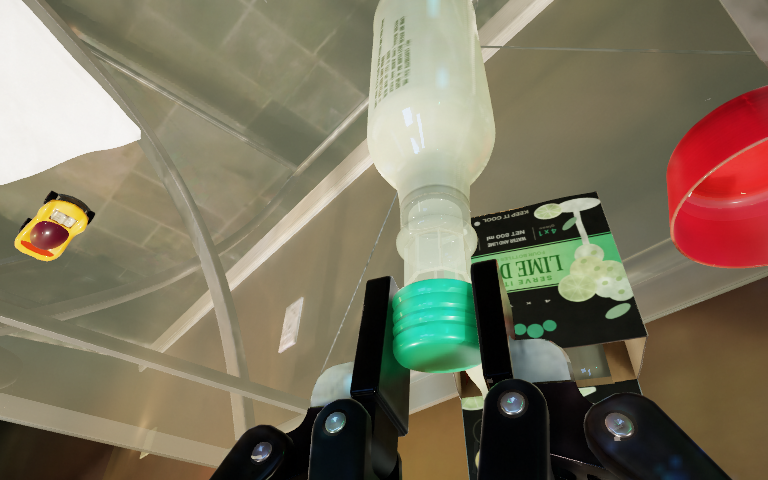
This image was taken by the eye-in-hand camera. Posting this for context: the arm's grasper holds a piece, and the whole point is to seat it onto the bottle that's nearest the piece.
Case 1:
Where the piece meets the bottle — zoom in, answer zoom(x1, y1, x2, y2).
zoom(340, 210, 520, 390)
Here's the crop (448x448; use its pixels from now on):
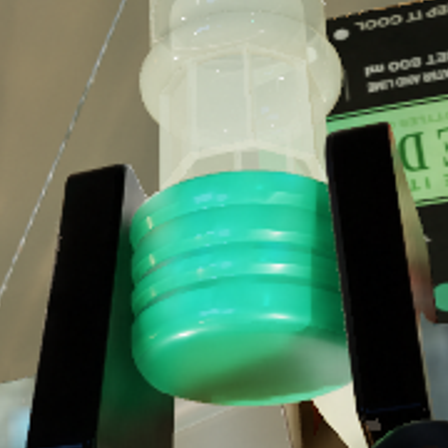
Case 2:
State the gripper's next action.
Swing the piece's rear end 7° toward the camera, pivoting on its leading end. Shift the piece 4 mm away from the camera. Then slide it straight on.
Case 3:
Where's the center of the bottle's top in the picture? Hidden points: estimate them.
x=246, y=190
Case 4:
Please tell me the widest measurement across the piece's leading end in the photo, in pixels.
230 px
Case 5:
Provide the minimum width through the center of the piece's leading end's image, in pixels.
102 px
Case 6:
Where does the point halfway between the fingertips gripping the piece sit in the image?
x=246, y=203
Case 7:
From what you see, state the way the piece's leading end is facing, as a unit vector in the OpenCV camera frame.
[0.00, -0.84, 0.54]
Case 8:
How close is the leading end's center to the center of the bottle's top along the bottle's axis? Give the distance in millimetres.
7 mm
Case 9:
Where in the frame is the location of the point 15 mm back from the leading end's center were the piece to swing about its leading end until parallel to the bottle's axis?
x=250, y=341
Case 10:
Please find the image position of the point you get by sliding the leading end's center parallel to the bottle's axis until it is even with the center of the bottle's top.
x=241, y=169
